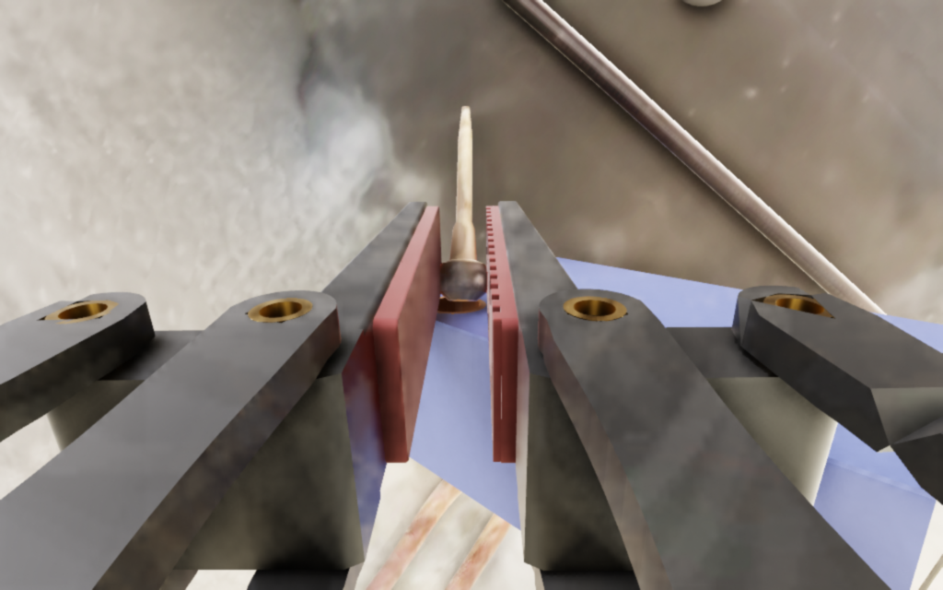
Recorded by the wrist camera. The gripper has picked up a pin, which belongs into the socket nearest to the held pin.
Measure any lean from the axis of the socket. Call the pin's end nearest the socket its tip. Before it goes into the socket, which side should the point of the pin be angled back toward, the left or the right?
It should be angled back toward the right.
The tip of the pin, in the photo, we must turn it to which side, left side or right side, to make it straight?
right
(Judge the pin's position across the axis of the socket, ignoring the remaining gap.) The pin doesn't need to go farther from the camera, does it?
Yes, it does.
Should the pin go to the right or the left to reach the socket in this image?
The left
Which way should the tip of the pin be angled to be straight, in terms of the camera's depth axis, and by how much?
Away from the camera, 20°
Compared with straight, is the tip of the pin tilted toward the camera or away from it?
The tip is tilted 20° toward the camera.
